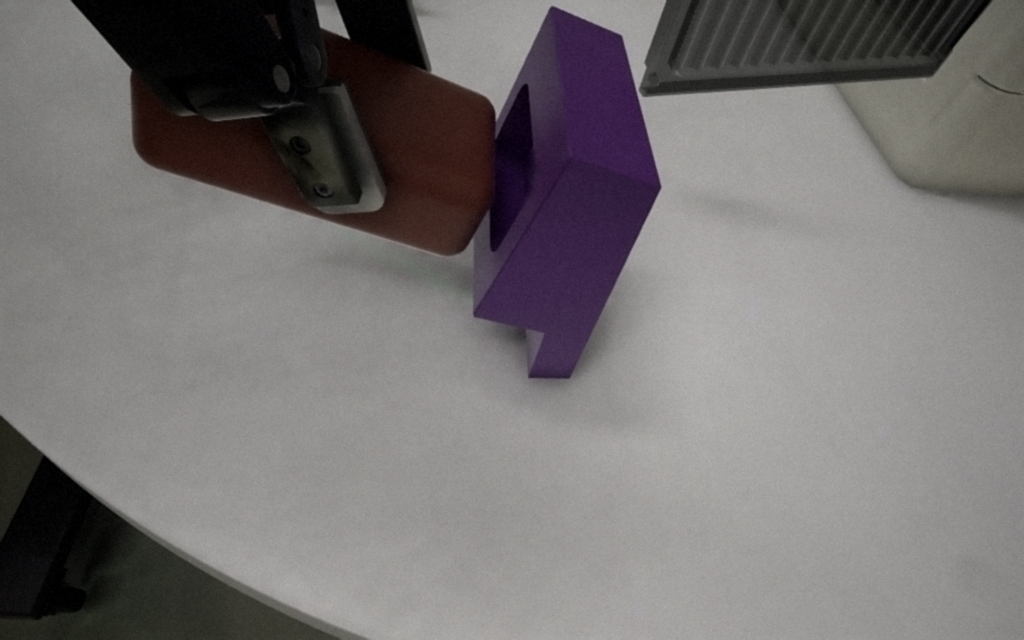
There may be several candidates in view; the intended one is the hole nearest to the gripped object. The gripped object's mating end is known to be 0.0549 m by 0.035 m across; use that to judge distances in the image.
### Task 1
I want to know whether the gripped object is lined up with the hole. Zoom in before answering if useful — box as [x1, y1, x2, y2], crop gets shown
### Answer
[290, 20, 640, 370]
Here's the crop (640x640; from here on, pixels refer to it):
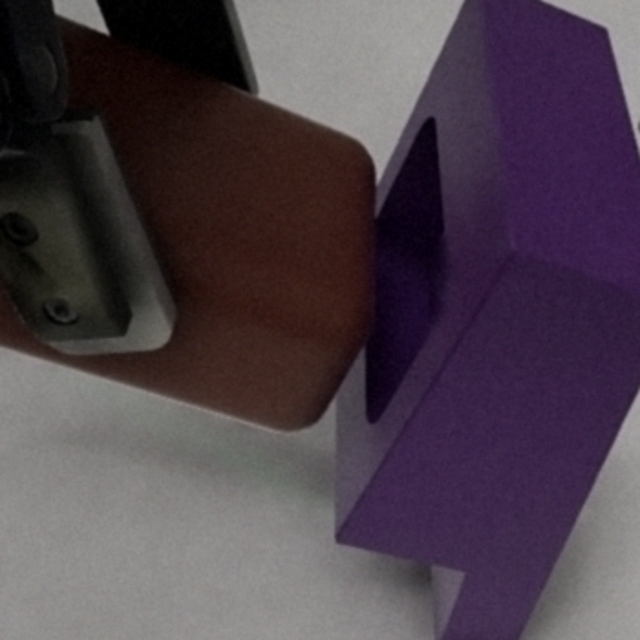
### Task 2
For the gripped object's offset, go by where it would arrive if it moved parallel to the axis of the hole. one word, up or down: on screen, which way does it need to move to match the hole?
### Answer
up
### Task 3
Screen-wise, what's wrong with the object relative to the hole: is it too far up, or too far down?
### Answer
It's too far down on the screen.
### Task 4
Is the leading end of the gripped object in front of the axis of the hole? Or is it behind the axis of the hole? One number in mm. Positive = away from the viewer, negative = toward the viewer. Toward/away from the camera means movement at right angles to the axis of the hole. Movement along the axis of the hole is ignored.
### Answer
4.0
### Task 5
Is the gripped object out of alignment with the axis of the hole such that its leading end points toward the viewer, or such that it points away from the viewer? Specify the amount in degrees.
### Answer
0°
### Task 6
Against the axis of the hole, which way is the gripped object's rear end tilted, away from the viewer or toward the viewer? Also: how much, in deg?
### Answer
0°
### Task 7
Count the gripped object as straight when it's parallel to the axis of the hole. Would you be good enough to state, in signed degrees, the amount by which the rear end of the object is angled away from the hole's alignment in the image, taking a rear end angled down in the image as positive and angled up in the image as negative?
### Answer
-3°
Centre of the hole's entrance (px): [400, 267]
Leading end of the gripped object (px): [351, 295]
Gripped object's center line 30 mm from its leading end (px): [195, 239]
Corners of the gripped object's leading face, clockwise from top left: [382, 159], [381, 330], [318, 436], [327, 267]
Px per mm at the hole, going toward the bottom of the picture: 5.6
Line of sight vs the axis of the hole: 75°
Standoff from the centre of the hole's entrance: 6.6 mm
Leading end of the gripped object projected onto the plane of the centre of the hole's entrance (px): [383, 305]
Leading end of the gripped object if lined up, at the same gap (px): [367, 257]
